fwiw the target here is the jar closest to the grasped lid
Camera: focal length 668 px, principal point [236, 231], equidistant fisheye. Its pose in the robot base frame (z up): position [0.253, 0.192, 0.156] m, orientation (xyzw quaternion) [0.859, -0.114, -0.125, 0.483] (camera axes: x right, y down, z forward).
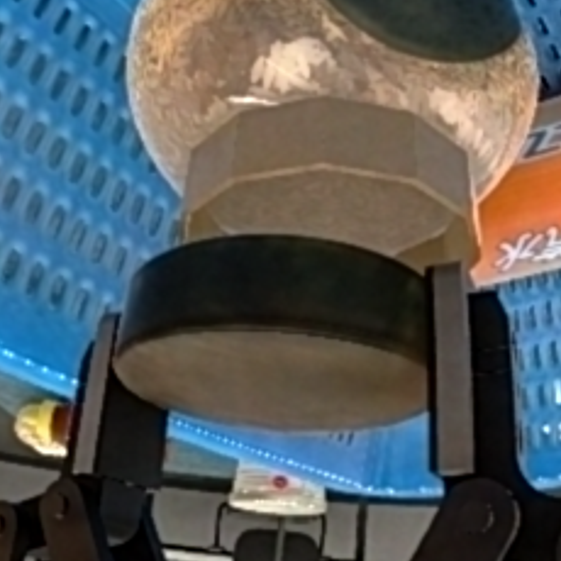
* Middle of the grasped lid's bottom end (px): [285, 313]
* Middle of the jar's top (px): [327, 256]
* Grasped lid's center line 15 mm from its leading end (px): [279, 382]
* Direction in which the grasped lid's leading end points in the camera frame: [0.10, -0.85, 0.51]
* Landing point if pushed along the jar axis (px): [287, 287]
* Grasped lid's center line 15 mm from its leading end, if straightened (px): [279, 382]
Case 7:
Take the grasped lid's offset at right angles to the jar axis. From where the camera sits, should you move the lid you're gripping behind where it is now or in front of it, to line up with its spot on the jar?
In front
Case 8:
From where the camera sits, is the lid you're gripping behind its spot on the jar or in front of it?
Behind
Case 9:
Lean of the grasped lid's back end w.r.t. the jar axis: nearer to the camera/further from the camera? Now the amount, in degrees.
Nearer, 1°
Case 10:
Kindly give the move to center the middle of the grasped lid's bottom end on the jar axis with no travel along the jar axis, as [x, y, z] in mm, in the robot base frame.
[11.1, 12.3, 0.0]
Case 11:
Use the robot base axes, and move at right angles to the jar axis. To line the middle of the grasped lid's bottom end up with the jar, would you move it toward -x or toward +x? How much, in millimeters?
+x, 11.1 mm
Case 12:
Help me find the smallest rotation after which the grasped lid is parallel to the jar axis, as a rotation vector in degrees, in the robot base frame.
[1, 0, 0]
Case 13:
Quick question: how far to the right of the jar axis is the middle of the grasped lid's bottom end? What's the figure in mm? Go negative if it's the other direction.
-7.5
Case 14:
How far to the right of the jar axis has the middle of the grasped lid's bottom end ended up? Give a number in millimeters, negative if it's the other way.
-7.5
